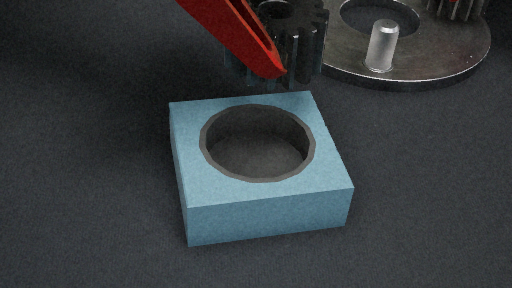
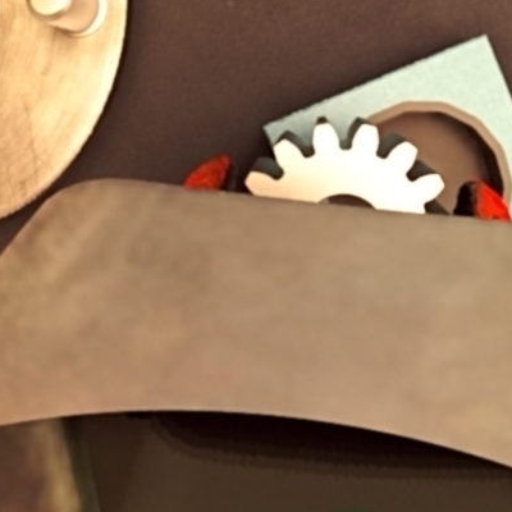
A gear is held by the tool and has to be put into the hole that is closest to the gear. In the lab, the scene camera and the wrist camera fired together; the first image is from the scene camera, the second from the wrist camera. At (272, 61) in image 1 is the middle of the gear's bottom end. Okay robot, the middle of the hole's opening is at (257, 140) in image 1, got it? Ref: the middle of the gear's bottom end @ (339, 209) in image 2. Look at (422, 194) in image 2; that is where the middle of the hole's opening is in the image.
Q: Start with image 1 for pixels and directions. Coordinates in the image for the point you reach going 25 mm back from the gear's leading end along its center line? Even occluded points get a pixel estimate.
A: (276, 9)

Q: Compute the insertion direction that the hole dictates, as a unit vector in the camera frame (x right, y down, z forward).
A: [-0.06, 0.73, 0.68]

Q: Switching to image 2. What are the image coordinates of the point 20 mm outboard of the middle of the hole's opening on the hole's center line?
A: (436, 207)

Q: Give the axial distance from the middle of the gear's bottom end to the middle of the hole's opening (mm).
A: 25 mm

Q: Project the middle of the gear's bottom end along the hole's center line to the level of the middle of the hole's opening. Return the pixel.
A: (334, 192)

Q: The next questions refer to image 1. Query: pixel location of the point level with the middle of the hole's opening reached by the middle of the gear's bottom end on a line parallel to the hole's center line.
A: (268, 107)

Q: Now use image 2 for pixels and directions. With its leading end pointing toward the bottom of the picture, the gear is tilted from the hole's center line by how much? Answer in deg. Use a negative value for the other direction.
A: -1

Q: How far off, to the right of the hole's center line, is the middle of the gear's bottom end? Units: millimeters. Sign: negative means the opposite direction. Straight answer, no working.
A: -23

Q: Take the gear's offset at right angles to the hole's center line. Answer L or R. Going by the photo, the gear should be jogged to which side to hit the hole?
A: R

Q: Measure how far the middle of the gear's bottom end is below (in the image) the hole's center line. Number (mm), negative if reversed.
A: -1

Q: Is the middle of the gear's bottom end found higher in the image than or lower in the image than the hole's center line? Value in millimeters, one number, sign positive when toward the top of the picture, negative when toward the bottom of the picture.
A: +1

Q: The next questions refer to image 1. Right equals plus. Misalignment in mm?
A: 3 mm

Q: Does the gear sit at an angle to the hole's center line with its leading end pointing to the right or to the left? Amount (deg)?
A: Right, 1°
